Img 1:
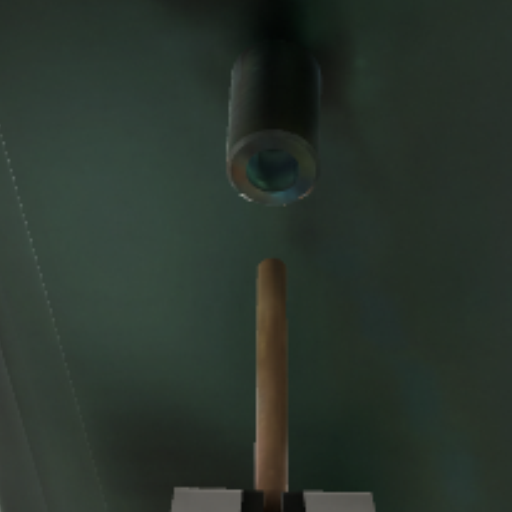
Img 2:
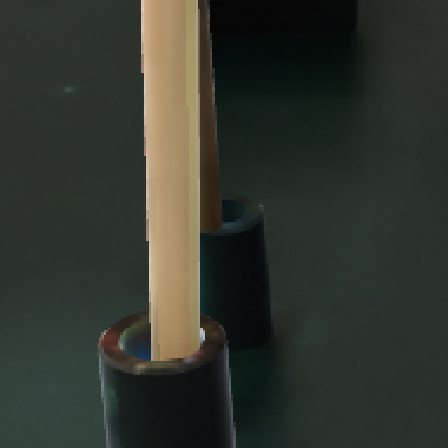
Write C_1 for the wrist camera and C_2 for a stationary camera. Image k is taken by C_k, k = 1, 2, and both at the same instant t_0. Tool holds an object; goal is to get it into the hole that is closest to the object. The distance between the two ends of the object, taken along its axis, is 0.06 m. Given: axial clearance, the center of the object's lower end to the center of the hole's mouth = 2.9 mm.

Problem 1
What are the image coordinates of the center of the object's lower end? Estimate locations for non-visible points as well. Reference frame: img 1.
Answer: (272, 267)
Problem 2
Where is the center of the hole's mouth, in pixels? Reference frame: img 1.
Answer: (273, 171)
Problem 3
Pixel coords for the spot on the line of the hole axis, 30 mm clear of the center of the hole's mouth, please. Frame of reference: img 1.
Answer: (264, 417)
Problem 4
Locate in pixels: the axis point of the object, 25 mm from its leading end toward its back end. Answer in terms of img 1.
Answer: (271, 475)
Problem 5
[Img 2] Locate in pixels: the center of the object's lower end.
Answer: (210, 226)
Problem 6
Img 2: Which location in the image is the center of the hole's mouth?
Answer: (224, 211)
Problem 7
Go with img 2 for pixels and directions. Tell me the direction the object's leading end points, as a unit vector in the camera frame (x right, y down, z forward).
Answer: [0.05, 0.86, 0.50]
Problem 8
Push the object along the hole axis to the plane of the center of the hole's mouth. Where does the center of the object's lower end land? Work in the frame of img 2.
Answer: (212, 252)
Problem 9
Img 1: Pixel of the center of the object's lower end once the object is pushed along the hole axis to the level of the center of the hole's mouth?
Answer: (272, 246)
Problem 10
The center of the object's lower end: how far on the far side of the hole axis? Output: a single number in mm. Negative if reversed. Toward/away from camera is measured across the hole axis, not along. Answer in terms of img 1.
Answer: 8
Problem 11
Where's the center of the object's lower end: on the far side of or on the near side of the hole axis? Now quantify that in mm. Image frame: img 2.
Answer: Near side, 8 mm
